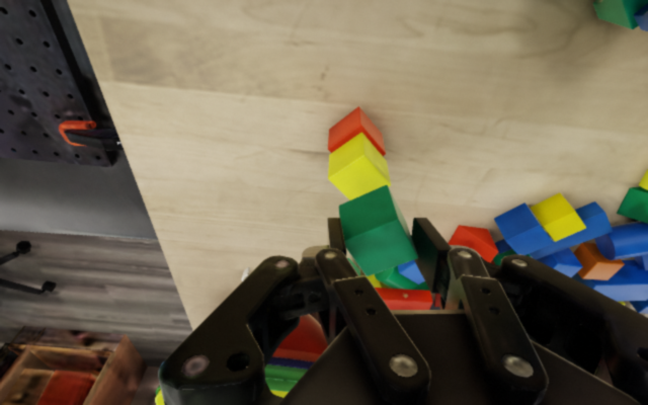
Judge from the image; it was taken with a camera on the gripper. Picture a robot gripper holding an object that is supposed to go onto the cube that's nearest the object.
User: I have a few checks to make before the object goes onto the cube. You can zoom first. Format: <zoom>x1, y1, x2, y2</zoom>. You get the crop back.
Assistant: <zoom>280, 90, 460, 270</zoom>
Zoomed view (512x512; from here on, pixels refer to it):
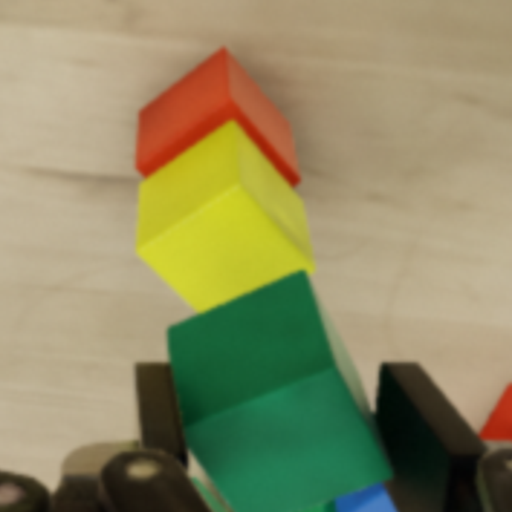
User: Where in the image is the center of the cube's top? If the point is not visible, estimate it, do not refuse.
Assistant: (226, 262)
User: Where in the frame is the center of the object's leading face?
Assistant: (263, 349)
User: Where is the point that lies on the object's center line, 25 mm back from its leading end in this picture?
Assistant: (284, 439)
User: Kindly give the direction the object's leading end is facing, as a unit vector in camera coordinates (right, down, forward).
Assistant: [-0.02, -0.60, 0.80]
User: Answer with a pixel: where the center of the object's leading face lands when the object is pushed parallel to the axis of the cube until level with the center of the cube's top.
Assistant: (254, 260)
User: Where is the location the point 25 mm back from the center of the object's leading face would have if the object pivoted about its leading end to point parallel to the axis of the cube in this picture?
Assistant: (273, 444)
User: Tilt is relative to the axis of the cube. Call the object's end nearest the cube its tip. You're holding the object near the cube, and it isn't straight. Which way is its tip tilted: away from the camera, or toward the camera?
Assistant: away
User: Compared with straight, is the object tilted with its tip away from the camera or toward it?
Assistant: It's tilted with its tip away from the camera.
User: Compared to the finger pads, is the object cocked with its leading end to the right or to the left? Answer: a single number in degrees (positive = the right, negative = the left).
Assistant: -0.1
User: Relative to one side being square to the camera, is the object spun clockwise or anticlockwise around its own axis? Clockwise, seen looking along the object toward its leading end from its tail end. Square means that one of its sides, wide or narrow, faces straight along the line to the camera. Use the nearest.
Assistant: Anticlockwise
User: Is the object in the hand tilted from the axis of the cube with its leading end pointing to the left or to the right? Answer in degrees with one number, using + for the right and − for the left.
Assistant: -4.3
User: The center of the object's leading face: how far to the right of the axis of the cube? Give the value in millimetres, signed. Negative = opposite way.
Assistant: 6.2
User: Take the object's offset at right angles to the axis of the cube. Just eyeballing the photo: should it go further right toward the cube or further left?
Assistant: It should go further left.
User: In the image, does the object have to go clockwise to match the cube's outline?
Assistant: No.
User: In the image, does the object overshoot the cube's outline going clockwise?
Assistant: Yes.
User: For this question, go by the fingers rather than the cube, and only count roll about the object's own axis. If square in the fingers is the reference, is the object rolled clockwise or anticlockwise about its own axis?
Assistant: Anticlockwise
